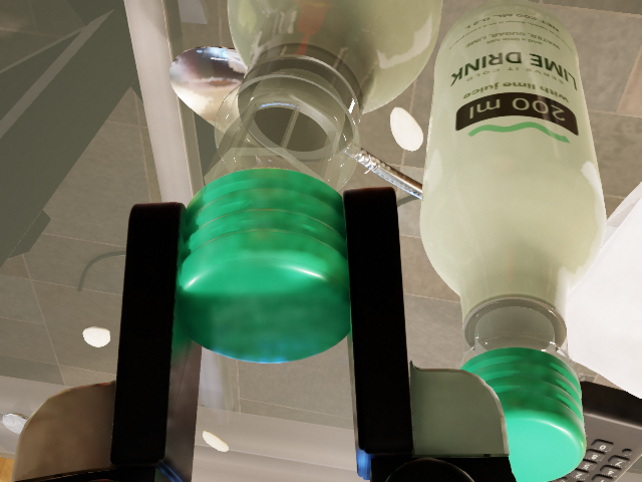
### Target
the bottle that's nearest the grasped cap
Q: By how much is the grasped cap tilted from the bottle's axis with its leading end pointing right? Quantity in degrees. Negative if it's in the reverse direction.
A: -12
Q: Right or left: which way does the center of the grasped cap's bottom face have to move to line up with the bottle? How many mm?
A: left, 1.9 mm
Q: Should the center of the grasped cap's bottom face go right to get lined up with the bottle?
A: no
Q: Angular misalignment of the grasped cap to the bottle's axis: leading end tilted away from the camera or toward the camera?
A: toward
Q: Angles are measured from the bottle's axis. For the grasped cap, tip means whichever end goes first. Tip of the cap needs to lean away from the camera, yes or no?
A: Yes
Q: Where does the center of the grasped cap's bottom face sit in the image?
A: (270, 226)
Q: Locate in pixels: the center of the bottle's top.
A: (266, 198)
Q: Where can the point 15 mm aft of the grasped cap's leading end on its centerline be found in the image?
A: (266, 307)
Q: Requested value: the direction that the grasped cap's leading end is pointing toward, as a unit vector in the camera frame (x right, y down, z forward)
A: [-0.02, -0.76, 0.65]
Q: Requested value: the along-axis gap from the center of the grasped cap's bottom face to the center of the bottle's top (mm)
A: 6.4 mm
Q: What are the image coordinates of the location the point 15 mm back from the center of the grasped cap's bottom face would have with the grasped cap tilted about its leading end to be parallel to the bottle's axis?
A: (246, 297)
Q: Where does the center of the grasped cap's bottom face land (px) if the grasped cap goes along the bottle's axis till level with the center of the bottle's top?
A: (279, 200)
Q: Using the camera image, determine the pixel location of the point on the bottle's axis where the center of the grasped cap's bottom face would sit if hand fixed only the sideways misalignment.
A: (257, 224)
